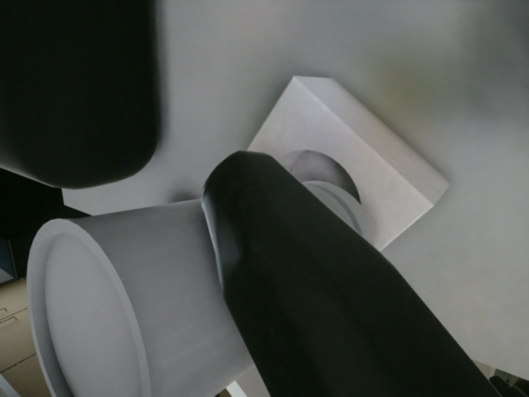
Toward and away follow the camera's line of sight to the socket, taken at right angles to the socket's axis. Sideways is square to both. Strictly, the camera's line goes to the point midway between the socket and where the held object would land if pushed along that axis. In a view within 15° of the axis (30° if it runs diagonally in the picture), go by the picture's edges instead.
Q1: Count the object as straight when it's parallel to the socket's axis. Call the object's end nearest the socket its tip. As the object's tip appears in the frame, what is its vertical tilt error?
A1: Tip tilted down
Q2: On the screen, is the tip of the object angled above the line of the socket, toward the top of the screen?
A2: No
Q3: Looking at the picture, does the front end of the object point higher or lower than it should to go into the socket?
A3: lower
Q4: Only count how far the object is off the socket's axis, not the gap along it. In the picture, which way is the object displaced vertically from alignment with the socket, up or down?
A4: Down
